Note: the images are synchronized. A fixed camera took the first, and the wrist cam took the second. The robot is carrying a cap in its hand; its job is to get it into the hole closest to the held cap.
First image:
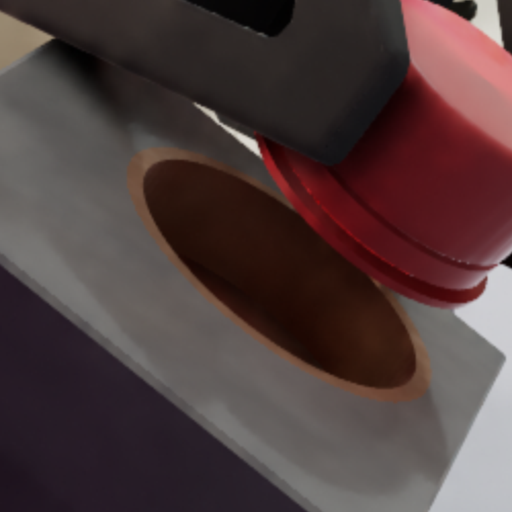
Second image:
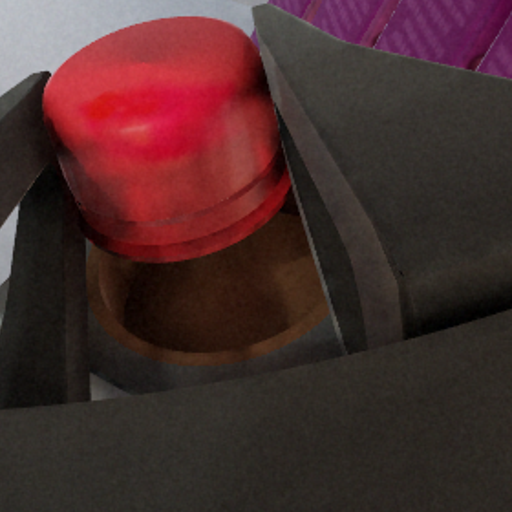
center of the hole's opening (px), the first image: (282, 271)
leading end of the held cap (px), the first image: (366, 205)
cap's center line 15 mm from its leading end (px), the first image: (450, 113)
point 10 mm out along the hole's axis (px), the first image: (333, 207)
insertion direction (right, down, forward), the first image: [-0.59, 0.72, 0.36]
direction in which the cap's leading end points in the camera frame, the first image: [-0.62, 0.66, 0.42]
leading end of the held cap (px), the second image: (185, 185)
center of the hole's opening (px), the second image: (221, 248)
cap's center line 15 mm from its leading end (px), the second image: (157, 100)
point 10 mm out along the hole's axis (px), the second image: (205, 203)
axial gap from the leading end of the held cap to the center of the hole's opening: 13 mm
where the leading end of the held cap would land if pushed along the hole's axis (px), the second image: (206, 242)
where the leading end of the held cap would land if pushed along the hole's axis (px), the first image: (301, 286)
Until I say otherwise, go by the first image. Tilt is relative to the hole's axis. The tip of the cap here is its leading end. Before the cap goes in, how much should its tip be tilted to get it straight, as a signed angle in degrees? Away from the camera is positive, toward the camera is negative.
-4°
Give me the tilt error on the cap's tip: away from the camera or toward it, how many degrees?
Away from the camera, 4°
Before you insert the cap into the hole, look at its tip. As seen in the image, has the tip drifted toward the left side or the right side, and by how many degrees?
The left side, 3 degrees
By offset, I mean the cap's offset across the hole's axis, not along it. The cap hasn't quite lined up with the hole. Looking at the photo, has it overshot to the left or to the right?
It has overshot to the right.
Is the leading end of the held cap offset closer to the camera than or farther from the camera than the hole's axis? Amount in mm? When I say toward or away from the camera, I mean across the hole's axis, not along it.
0 mm
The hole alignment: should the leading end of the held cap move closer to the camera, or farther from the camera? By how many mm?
0 mm
